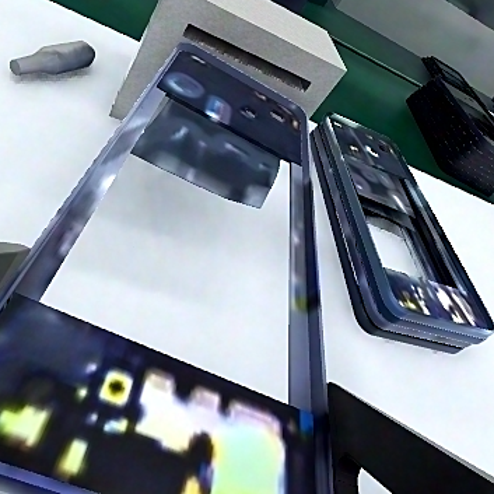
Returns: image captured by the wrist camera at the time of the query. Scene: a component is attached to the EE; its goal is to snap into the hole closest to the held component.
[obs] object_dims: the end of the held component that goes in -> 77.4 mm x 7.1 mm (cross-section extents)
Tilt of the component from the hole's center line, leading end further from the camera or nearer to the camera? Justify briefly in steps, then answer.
Leading end at (244,79)
50 mm back along its center line: (231,131)
If it were straight, that would be at (249,140)
The difference has a component of 10.1 px nearer to the camera
At about 1.82 px/mm, that's 10.1 / 1.82 = 5.5 mm
Its rear end leans asin(5.5 / 50) = 6° that way, so its leading end points further from the camera
Answer: further
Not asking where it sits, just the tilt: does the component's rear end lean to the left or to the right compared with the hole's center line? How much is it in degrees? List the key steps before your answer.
Leading end at (244,79)
50 mm back along its center line: (231,131)
If it were straight, that would be at (249,140)
The difference has a component of 16.7 px to the left
At about 2.36 px/mm, that's 16.7 / 2.36 = 7.1 mm
Its rear end leans asin(7.1 / 50) = 8° that way, so its leading end points to the right
Answer: left, 8°
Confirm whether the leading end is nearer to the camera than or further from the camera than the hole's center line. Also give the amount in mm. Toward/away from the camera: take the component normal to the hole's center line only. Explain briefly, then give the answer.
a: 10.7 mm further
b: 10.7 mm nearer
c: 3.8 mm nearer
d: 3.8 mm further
Leading end at (244,79), hole at (250,60)
Gap along the axis ≈ 12.9 mm
Pushed straight in, it lands at (243,67)
Its miss has a component of 6.0 px further from the camera
Scale that way ≈ 1.56 px/mm
Offset = 6.0 / 1.56 = 3.8 mm
Answer: d
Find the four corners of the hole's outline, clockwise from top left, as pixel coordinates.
(188,23), (312,82), (304,92), (181,36)
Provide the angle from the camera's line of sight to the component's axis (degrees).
27°
